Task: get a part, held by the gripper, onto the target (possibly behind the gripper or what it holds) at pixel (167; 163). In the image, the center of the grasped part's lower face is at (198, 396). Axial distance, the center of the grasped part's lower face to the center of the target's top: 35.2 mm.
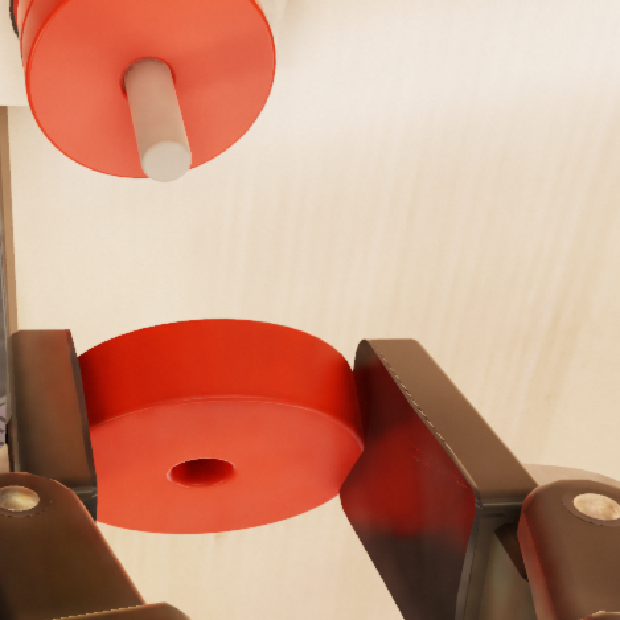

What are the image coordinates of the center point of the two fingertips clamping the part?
(202, 407)

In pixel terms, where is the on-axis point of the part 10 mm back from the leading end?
(206, 472)

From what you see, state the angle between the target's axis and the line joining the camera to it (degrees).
36

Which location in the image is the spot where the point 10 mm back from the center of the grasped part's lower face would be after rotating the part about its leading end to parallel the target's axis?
(211, 457)

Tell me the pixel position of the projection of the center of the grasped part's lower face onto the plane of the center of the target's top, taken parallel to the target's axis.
(160, 218)

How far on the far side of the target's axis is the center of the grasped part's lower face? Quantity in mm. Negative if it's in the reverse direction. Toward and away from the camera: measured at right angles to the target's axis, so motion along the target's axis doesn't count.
8.9

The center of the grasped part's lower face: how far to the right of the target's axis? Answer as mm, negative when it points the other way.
-2.5

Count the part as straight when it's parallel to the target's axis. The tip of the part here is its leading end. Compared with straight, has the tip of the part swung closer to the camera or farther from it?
closer

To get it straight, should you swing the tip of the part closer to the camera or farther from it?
farther

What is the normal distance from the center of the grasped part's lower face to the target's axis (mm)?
9.3

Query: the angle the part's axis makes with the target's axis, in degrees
17
